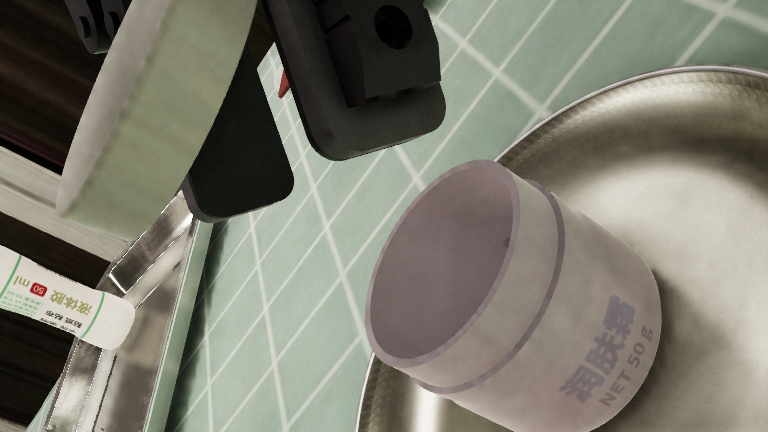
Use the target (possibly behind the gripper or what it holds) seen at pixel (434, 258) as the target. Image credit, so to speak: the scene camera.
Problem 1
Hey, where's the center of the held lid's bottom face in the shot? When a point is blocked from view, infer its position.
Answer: (186, 93)
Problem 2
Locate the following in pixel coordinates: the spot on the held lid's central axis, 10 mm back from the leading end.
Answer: (128, 67)
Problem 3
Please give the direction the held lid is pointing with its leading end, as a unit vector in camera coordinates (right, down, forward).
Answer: [0.81, 0.35, 0.46]
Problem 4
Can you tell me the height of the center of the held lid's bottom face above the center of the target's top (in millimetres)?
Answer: 56.8
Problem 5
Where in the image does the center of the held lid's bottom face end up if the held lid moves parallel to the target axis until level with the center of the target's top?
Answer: (439, 239)
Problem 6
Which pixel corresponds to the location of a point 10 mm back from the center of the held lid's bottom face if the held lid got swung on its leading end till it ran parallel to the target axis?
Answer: (131, 61)
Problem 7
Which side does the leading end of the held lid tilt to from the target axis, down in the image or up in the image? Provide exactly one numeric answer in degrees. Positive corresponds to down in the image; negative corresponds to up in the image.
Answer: -5
